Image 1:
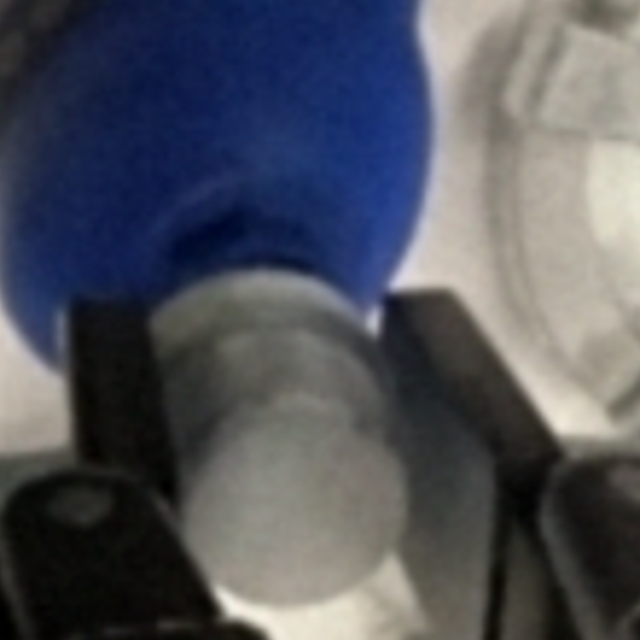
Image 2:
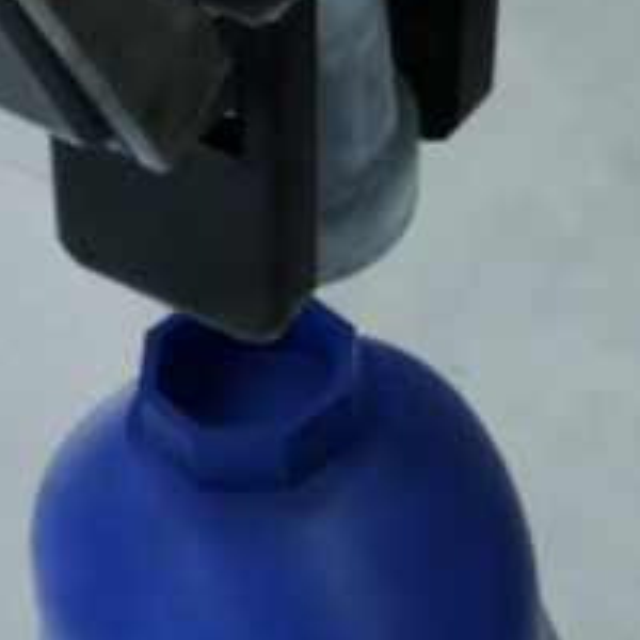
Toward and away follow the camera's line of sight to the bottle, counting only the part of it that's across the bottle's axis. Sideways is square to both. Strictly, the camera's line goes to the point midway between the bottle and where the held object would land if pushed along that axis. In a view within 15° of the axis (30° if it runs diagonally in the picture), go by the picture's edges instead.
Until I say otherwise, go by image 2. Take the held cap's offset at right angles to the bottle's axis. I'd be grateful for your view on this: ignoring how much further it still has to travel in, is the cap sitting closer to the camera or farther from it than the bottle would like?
farther
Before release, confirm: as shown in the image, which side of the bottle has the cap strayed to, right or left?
Right
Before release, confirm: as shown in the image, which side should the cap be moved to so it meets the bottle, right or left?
Left
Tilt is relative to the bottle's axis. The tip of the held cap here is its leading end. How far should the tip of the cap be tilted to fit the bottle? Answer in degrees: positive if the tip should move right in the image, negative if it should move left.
+5.8°
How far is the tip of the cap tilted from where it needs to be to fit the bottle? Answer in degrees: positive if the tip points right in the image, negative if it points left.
-5.8°
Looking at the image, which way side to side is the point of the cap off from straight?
Left
